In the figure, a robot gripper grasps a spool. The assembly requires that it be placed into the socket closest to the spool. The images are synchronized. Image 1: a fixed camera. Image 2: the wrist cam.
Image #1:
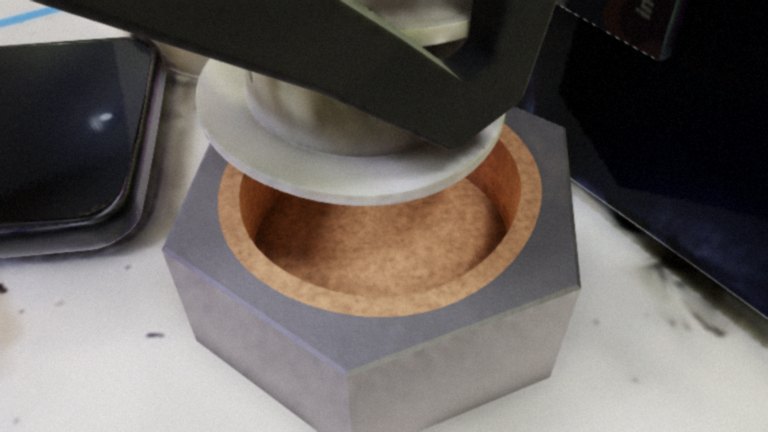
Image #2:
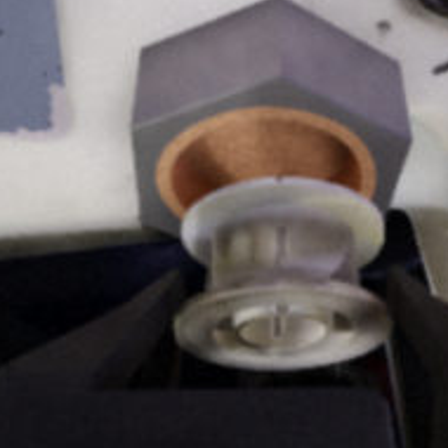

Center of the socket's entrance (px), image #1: [380, 181]
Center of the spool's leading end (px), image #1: [354, 98]
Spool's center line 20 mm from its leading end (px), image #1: [360, 2]
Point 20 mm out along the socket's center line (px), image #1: [380, 105]
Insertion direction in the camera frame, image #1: [0.00, 0.68, 0.73]
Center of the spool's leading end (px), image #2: [284, 233]
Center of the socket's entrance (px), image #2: [268, 185]
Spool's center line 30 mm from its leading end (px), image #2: [285, 332]
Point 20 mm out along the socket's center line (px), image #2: [269, 240]
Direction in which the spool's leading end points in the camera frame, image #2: [-0.01, -0.85, 0.52]
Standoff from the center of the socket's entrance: 19.7 mm
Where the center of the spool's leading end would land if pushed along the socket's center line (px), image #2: [282, 179]
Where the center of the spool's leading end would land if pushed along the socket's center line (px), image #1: [357, 173]

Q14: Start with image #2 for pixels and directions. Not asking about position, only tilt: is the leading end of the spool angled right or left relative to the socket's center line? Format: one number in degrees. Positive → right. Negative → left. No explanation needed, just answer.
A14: 1

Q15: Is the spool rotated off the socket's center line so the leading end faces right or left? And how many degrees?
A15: Right, 1 degree

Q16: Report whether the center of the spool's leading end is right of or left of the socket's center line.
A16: Right

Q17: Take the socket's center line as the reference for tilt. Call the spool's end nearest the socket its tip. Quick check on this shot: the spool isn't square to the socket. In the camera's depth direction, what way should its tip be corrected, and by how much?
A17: Away from the camera, 5°

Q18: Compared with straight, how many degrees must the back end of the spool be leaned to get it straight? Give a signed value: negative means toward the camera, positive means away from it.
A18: -5°

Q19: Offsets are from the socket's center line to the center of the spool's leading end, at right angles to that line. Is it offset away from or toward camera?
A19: Toward

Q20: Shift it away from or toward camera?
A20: Away

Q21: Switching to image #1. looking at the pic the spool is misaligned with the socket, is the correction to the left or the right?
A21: to the right

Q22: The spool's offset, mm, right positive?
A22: -4.8 mm
